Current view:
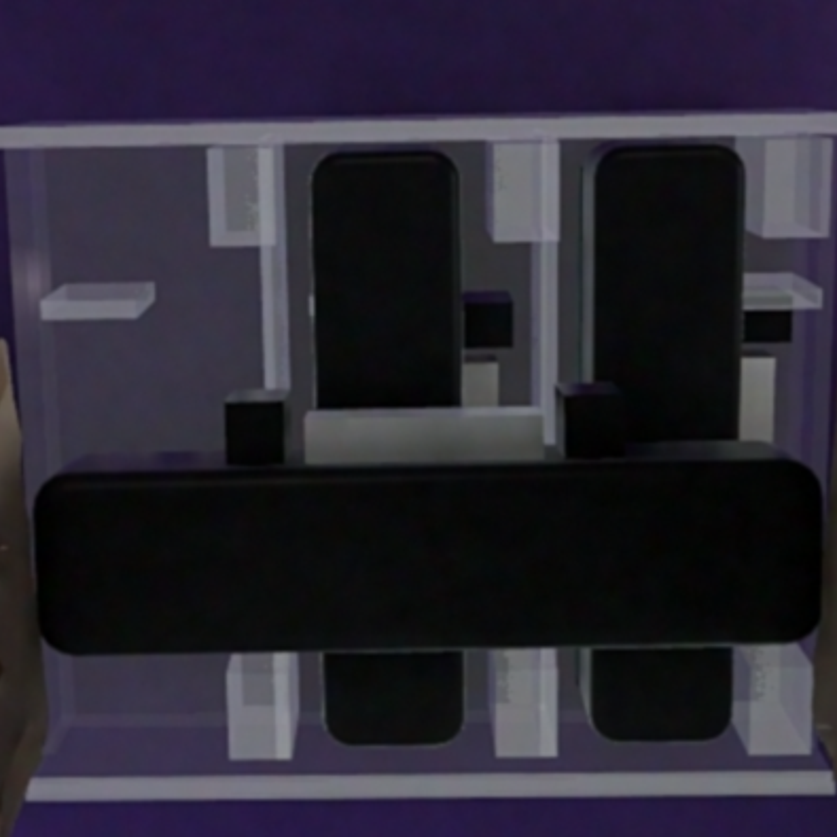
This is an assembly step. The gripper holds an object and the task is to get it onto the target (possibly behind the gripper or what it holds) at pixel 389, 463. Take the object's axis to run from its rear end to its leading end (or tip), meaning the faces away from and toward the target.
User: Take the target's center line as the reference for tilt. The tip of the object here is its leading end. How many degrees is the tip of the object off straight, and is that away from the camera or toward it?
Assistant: 5°, away from the camera
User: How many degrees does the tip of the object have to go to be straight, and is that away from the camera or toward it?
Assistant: 5°, toward the camera
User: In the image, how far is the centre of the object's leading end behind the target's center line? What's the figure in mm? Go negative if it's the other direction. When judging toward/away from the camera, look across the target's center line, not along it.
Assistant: -1.6
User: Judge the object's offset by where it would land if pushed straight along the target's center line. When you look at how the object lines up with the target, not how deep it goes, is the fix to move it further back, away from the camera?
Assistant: Yes
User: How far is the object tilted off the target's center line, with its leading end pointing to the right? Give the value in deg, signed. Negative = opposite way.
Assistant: 0
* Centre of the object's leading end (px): [424, 500]
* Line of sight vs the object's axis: 12 degrees
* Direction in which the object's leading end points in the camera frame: [0.02, -0.08, 1.00]
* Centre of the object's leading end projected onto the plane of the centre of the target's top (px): [420, 437]
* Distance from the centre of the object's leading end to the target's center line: 2.6 mm
